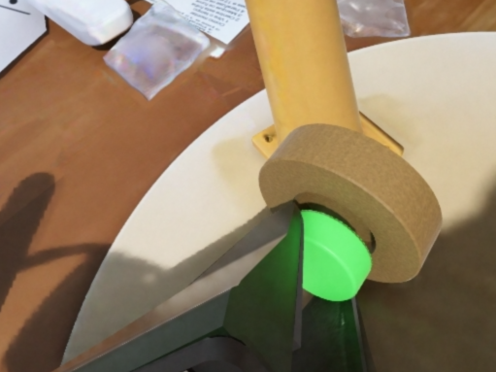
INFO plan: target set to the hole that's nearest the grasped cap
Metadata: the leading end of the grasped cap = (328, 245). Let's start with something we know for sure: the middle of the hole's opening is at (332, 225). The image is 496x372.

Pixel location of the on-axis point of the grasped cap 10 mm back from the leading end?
(314, 266)
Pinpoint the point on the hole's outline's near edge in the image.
(344, 206)
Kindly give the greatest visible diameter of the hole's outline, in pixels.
96
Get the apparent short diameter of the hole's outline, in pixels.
41
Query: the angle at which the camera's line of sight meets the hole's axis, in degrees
64
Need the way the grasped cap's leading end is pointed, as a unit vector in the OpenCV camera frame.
[0.55, -0.61, 0.58]
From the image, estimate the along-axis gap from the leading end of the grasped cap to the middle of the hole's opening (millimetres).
8.2
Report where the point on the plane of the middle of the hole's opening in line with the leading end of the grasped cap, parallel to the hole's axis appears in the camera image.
(339, 227)
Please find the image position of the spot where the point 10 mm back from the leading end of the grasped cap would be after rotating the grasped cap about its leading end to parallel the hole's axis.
(313, 267)
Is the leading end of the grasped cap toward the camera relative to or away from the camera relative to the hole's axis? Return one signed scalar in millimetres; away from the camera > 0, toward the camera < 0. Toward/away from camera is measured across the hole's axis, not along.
-1.7
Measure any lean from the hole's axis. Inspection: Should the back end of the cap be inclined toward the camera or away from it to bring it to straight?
The back end should be inclined 8° away from the camera.
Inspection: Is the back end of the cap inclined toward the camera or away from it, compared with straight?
The back end is inclined 8° toward the camera.
